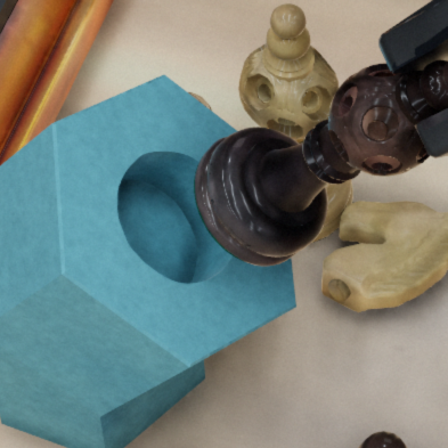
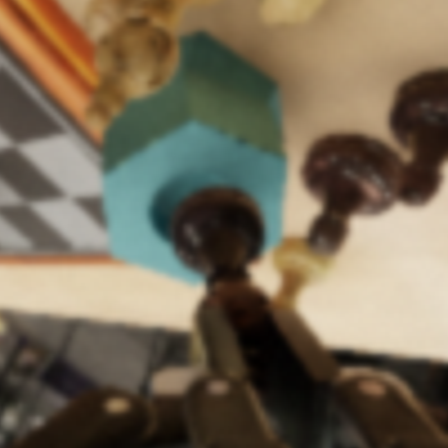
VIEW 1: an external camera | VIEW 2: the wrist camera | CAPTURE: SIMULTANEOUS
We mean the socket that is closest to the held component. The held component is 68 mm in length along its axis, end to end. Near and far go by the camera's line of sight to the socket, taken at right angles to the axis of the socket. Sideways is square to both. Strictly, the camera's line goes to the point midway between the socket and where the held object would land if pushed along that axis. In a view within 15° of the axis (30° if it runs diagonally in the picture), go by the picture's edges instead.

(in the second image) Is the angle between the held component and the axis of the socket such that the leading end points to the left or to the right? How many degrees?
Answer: 1° left

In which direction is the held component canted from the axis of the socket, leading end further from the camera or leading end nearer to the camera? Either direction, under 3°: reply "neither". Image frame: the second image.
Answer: neither

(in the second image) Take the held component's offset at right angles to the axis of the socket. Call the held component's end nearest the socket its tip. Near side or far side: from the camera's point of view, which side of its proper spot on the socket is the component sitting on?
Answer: Near side

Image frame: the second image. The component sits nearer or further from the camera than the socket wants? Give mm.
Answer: Nearer, 4.8 mm.

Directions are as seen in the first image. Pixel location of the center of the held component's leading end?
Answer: (249,202)

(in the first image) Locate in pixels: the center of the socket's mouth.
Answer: (178,215)

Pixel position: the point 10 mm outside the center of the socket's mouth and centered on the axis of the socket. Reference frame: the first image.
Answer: (204,198)

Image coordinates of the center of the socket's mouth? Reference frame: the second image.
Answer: (194,212)

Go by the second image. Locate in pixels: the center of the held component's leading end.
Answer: (215,225)

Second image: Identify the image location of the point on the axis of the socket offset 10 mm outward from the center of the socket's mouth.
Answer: (196,230)

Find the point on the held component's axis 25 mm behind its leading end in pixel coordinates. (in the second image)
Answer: (226,277)

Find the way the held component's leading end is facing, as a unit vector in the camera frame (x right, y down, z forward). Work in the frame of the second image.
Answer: [0.04, -0.65, 0.76]

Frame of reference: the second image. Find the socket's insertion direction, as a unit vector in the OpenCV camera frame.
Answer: [0.05, -0.67, 0.74]

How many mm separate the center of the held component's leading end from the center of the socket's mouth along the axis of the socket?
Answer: 15.2 mm

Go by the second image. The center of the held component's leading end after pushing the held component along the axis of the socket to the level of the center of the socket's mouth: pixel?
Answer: (210,196)

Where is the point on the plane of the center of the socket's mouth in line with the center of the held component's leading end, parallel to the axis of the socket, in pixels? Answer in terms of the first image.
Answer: (208,228)

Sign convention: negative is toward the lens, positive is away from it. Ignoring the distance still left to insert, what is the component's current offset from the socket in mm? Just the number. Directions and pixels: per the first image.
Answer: 5.0

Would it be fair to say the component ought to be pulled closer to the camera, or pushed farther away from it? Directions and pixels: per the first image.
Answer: pulled
